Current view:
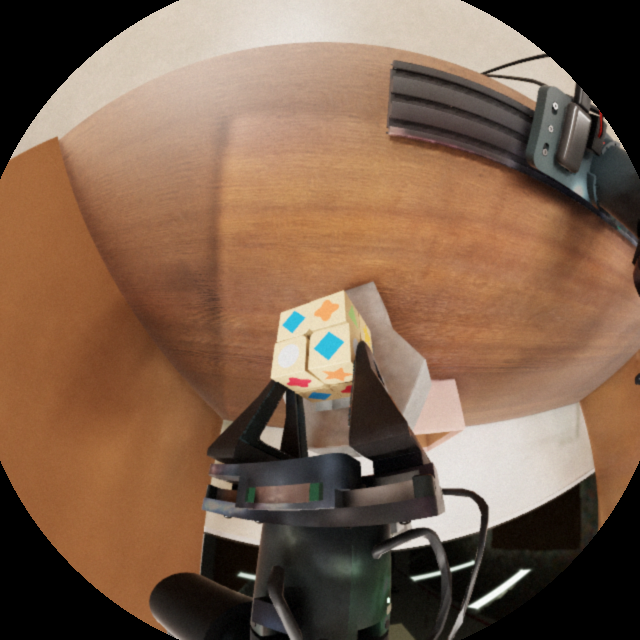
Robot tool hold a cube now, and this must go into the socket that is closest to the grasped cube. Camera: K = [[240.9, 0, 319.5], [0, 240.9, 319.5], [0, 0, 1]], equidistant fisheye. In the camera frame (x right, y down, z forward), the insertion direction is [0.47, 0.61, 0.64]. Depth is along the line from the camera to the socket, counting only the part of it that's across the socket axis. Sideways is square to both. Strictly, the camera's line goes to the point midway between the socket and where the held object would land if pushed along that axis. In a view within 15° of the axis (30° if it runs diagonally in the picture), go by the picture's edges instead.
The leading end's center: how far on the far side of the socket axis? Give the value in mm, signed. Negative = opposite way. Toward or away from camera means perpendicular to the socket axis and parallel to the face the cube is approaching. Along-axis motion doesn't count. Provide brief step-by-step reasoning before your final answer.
Leading end at (342, 366), socket at (345, 377)
Gap along the axis ≈ 19.9 mm
Pushed straight in, it lands at (352, 378)
Its miss has a component of 5.2 px to the near side
Scale that way ≈ 1.0 px/mm
Offset = 5.2 / 1.0 = 5.2 mm
Final answer: -5.2
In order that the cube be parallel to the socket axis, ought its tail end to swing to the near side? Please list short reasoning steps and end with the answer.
Leading end at (342, 366)
50 mm back along its center line: (307, 333)
If it were straight, that would be at (307, 327)
The difference has a component of 4.1 px to the near side
At about 1.08 px/mm, that's 4.1 / 1.08 = 3.8 mm
Its tail end leans asin(3.8 / 50) = 4° that way, so its leading end points to the far side
Final answer: No
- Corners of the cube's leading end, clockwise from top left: (313, 346), (370, 330), (377, 391), (312, 403)
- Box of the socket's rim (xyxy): [314, 344, 377, 411]
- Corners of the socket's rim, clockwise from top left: (319, 357), (373, 344), (377, 402), (314, 411)
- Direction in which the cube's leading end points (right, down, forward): [0.47, 0.54, 0.70]
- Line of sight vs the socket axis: 36 degrees
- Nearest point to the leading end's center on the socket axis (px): (334, 366)
